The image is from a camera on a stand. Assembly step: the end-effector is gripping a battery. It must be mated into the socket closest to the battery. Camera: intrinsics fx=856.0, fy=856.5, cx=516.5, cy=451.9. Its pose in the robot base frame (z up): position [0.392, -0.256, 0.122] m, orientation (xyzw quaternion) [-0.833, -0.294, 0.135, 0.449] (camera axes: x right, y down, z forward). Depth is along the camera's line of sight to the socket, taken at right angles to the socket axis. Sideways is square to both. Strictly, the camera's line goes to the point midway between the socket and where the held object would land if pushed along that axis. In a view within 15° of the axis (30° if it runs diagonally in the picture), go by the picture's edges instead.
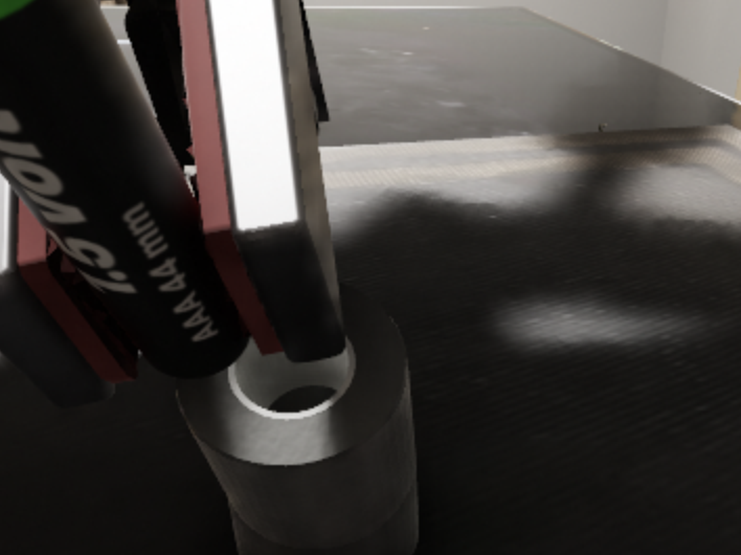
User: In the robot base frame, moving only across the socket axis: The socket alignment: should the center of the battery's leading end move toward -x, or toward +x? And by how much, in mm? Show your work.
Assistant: Move to the right ≈ 7.5 mm, along [0.48, 0.86, 0.18]
Move away from the viewer ≈ 3.5 mm, along [-0.82, 0.36, 0.43]
x: 7.5 × 0.48 + 3.5 × -0.82 = 0.7 mm
Answer: +x, 0.7 mm
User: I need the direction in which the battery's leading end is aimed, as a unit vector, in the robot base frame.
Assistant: [-0.32, 0.44, -0.84]
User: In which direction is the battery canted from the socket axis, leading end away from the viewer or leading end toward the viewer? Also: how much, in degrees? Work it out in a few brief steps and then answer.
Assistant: If it were straight, the battery would be seen about 39° from end-on
It's seen about 36° from end-on
Its tail end leans 39 - 36 = 3° toward the viewer, so its leading end points away from the viewer
Answer: away, 3 degrees
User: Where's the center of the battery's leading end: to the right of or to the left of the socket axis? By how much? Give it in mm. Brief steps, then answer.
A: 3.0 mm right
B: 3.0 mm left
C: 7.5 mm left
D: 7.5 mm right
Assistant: Leading end at [198, 333], socket at [292, 365]
Gap along the axis ≈ 14.3 mm
Pushed straight in, it lands at [234, 412]
Its miss has a component of 70.9 px to the left
Scale that way ≈ 9.48 px/mm
Offset = 70.9 / 9.48 = 7.5 mm
Answer: C
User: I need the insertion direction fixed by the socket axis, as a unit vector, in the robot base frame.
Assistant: [-0.31, 0.35, -0.88]
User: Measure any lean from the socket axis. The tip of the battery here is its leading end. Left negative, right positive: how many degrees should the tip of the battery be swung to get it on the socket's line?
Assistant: -4°
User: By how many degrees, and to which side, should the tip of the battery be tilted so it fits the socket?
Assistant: 4° to the left
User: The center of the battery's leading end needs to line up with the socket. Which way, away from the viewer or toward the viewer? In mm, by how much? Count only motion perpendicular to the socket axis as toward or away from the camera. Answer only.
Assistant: away, 3.5 mm
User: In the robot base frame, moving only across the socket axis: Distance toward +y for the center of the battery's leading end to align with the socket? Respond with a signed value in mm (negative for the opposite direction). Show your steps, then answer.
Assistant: Move to the right ≈ 7.5 mm, along [0.48, 0.86, 0.18]
Move away from the viewer ≈ 3.5 mm, along [-0.82, 0.36, 0.43]
y: 7.5 × 0.86 + 3.5 × 0.36 = 7.7 mm
Answer: 7.7
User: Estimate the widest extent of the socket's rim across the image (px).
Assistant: 114 px
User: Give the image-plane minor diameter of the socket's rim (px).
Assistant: 92 px
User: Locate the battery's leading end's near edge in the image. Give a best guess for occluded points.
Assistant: [214, 378]
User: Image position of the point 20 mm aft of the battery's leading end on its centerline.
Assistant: [106, 187]
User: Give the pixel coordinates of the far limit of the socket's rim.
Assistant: [275, 322]
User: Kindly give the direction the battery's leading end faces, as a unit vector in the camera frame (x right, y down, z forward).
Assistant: [-0.02, 0.39, 0.92]
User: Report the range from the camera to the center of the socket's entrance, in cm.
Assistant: 9.8 cm
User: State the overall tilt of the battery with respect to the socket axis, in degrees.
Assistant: 6 degrees
